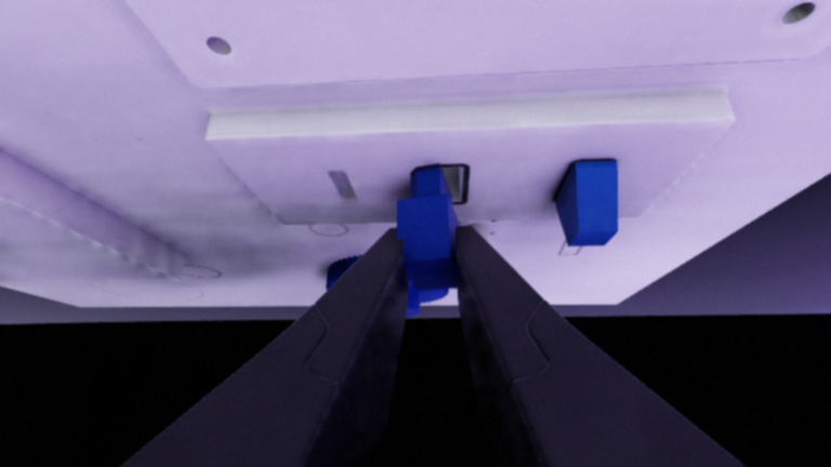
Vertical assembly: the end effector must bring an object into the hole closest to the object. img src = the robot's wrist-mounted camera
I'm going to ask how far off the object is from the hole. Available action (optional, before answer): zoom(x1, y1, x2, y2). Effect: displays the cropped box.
zoom(310, 90, 540, 320)
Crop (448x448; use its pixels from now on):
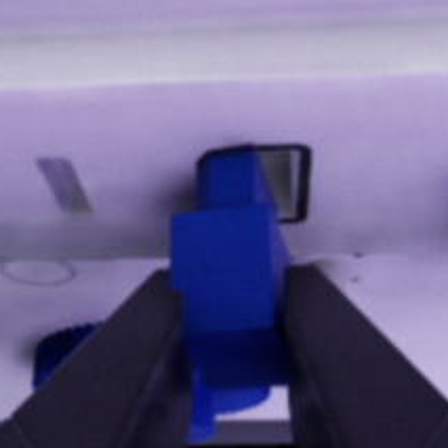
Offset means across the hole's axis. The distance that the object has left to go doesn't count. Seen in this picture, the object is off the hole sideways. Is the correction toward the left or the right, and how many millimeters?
Toward the right, 3 mm
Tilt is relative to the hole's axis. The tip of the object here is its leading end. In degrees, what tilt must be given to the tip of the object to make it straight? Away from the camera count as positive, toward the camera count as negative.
-3°
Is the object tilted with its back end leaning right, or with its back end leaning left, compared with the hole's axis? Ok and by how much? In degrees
1° right
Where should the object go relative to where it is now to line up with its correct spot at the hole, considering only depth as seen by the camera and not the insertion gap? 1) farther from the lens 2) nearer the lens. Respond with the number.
1
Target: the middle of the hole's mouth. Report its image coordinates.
(258, 187)
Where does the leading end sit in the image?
(237, 181)
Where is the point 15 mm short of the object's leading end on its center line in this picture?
(239, 281)
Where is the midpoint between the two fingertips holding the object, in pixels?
(246, 285)
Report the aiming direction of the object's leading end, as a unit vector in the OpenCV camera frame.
[0.00, -0.90, 0.43]
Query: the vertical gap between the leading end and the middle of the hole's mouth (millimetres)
1
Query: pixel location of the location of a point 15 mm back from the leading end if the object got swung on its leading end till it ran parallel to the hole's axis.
(237, 283)
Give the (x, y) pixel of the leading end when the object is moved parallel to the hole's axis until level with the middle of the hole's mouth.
(237, 177)
